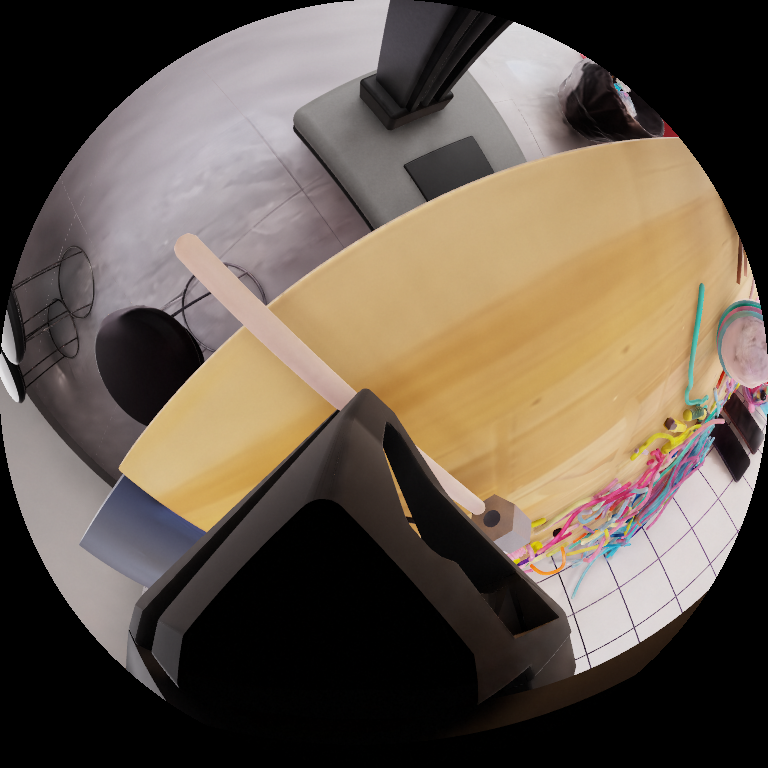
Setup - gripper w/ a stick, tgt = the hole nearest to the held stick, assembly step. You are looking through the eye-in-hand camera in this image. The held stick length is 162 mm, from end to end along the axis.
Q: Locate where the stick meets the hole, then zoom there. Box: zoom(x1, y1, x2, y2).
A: zoom(430, 470, 530, 570)
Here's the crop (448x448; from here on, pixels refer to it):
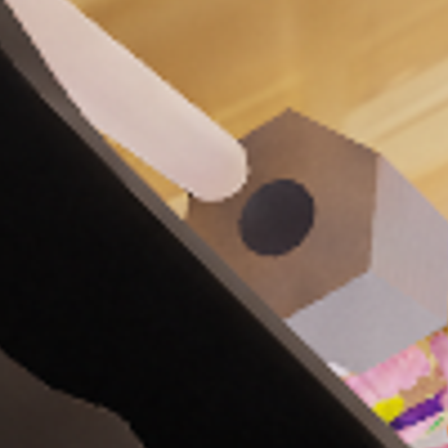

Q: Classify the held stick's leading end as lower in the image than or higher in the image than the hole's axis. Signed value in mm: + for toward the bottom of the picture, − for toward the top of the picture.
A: -5.7

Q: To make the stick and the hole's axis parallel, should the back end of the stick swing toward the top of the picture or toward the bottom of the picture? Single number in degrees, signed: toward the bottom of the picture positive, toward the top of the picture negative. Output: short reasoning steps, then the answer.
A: Leading end at [227, 177]
30 mm back along its center line: [105, 81]
If it were straight, that would be at [109, 93]
The difference has a component of 12.1 px toward the top of the picture
At about 8.89 px/mm, that's 12.1 / 8.89 = 1.4 mm
Its back end leans asin(1.4 / 30) = 3° that way, so its leading end points toward the bottom of the picture
Final answer: 3
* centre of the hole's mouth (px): [276, 217]
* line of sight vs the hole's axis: 25°
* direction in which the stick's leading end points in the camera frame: [0.64, 0.63, 0.43]
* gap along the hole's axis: 3.9 mm
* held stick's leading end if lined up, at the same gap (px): [265, 209]
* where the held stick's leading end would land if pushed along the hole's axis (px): [239, 186]
